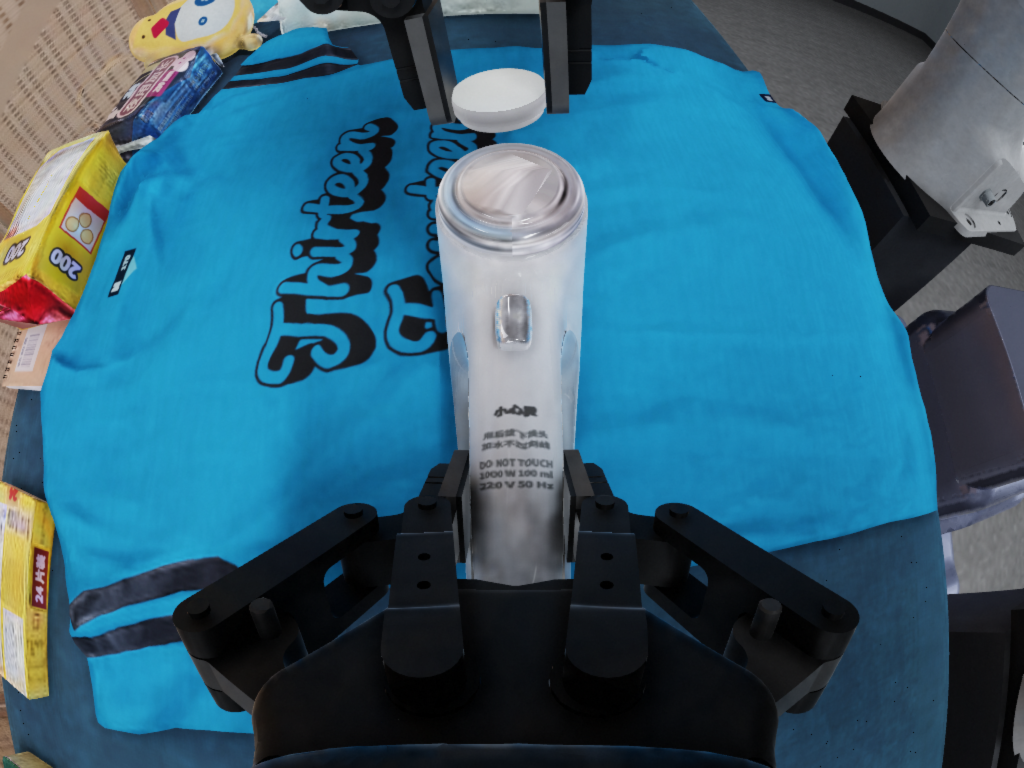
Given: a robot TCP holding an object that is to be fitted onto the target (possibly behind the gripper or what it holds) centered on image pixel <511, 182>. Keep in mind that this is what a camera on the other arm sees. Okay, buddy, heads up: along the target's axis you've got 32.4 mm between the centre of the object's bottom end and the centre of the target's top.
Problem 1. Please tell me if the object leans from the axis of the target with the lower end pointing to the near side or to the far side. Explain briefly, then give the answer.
If it were straight, the object would be seen about 55° from end-on
It's seen about 59° from end-on
Its rear end leans 59 - 55 = 4° to the far side, so its lower end points to the near side
Answer: Near side

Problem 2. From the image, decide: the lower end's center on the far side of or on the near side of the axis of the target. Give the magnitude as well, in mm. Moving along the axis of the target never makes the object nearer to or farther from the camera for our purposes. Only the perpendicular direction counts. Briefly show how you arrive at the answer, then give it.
Lower end at (501, 109), target at (511, 182)
Gap along the axis ≈ 32.4 mm
Pushed straight on, it lands at (503, 179)
Its miss has a component of 2.9 px to the far side
Scale that way ≈ 1.83 px/mm
Offset = 2.9 / 1.83 = 1.6 mm
Answer: 1.6 mm to the far side

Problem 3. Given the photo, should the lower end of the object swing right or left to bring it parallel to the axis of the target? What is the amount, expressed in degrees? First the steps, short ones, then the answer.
Lower end at (501, 109)
10 mm back along its center line: (497, 83)
If it were straight, that would be at (500, 84)
The difference has a component of 2.9 px left
At about 3.29 px/mm, that's 2.9 / 3.29 = 0.9 mm
Its rear end leans asin(0.9 / 10) = 5° that way, so its lower end points right
Answer: 5° left
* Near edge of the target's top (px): (512, 222)
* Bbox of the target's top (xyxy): [456, 148, 565, 221]
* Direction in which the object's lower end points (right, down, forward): [0.10, 0.43, 0.90]
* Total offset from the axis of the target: 3.1 mm
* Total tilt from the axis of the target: 7°
